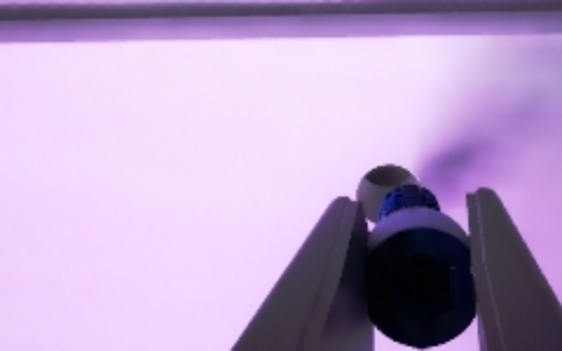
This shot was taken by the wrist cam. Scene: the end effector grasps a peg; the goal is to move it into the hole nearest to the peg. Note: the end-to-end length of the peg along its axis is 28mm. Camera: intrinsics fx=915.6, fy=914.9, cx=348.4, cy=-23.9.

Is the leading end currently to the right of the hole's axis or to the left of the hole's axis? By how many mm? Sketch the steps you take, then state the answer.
Leading end at [409, 213], hole at [389, 196]
Gap along the axis ≈ 7.1 mm
Pushed straight in, it lands at [406, 191]
Its miss has a component of 17.9 px right
Scale that way ≈ 7.26 px/mm
Offset = 17.9 / 7.26 = 2.5 mm
Answer: 2.5 mm right

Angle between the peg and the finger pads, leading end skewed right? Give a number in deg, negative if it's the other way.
-5

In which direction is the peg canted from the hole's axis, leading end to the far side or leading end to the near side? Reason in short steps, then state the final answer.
If it were straight, the peg would be seen about 25° from end-on
It's seen about 15° from end-on
Its rear end leans 25 - 15 = 10° to the near side, so its leading end points to the far side
Answer: far side

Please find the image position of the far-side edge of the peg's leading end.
[413, 243]

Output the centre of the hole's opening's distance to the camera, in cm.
13.0 cm

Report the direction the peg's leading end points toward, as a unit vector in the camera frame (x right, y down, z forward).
[0.02, -0.01, 1.00]
